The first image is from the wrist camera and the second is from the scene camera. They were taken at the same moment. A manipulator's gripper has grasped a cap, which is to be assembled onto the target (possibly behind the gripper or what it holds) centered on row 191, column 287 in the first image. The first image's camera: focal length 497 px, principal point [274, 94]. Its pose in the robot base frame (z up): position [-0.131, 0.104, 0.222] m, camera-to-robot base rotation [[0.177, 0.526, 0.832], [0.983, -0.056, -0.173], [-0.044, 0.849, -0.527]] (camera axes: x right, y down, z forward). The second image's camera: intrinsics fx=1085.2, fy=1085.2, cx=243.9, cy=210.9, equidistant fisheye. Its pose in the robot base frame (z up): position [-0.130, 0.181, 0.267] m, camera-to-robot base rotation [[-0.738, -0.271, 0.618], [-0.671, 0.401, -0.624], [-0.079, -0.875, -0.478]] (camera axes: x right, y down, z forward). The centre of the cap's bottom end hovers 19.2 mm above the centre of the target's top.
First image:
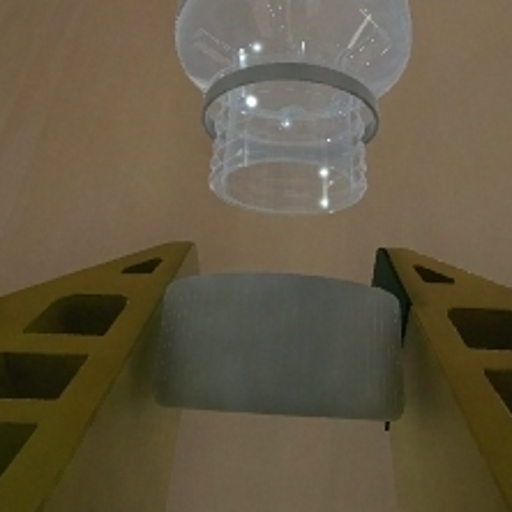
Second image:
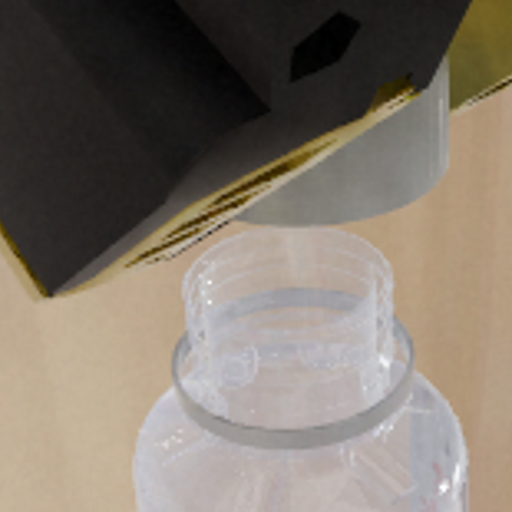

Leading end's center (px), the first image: [281, 299]
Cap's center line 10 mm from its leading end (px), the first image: [278, 374]
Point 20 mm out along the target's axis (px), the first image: [283, 310]
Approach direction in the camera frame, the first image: [0.04, -0.85, 0.53]
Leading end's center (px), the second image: [307, 158]
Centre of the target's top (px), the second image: [286, 274]
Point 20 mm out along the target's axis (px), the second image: [277, 140]
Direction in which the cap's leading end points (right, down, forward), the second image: [0.07, 0.88, 0.48]
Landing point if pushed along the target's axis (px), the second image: [314, 288]
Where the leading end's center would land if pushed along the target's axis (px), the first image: [285, 180]
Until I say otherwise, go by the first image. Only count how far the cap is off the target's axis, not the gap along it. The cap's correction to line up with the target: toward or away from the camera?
Away
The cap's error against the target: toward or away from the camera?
Toward
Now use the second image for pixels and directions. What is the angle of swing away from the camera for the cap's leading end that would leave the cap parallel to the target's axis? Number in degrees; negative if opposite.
0
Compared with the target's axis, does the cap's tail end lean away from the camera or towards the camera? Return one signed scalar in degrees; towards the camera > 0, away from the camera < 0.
0
